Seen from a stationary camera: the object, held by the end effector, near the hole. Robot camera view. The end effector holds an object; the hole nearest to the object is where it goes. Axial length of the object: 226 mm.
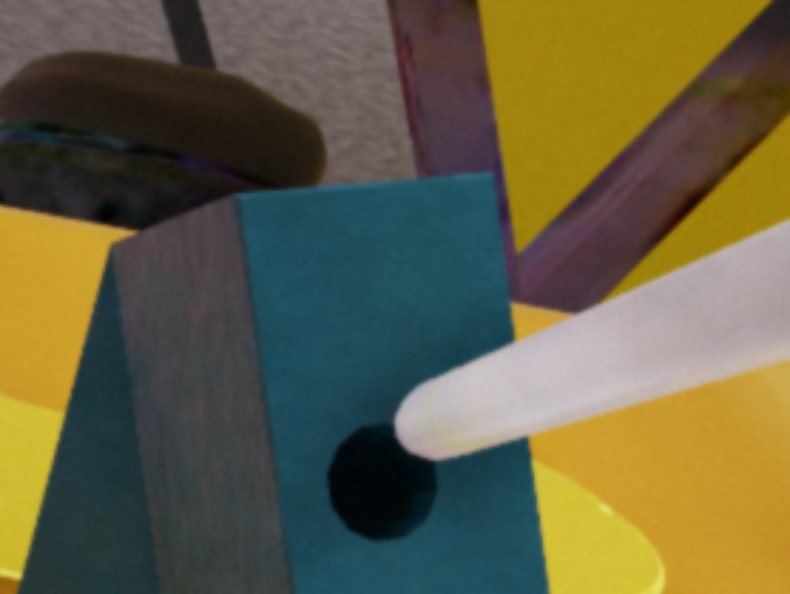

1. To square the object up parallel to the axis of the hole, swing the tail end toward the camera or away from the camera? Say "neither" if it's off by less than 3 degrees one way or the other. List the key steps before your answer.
Leading end at (419, 427)
30 mm back along its center line: (616, 354)
If it were straight, that would be at (643, 400)
The difference has a component of 21.3 px toward the camera
At about 16.7 px/mm, that's 21.3 / 16.7 = 1.3 mm
Its tail end leans asin(1.3 / 30) = 2° that way, so its leading end points away from the camera
So: neither
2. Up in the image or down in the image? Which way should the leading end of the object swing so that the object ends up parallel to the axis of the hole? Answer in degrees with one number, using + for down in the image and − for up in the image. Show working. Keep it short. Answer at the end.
Leading end at (419, 427)
30 mm back along its center line: (616, 354)
If it were straight, that would be at (643, 400)
The difference has a component of 48.3 px up in the image
At about 19.01 px/mm, that's 48.3 / 19.01 = 2.5 mm
Its tail end leans asin(2.5 / 30) = 5° that way, so its leading end points down in the image
So: -5
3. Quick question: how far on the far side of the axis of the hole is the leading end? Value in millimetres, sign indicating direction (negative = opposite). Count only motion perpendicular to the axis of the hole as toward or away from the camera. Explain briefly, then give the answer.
Leading end at (419, 427), hole at (383, 482)
Gap along the axis ≈ 0.5 mm
Pushed straight in, it lands at (415, 428)
Its miss has a component of 38.0 px away from the camera
Scale that way ≈ 14.53 px/mm
Offset = 38.0 / 14.53 = 2.6 mm
So: 2.6
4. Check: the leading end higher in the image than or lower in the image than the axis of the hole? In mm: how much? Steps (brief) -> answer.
Leading end at (419, 427), hole at (383, 482)
Gap along the axis ≈ 0.5 mm
Pushed straight in, it lands at (415, 428)
Its miss has a component of 51.1 px up in the image
Scale that way ≈ 15.71 px/mm
Offset = 51.1 / 15.71 = 3.3 mm
So: Higher, 3.3 mm
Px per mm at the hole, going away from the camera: 14.6
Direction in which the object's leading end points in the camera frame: [-0.42, 0.10, 0.90]
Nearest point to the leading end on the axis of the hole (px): (386, 482)
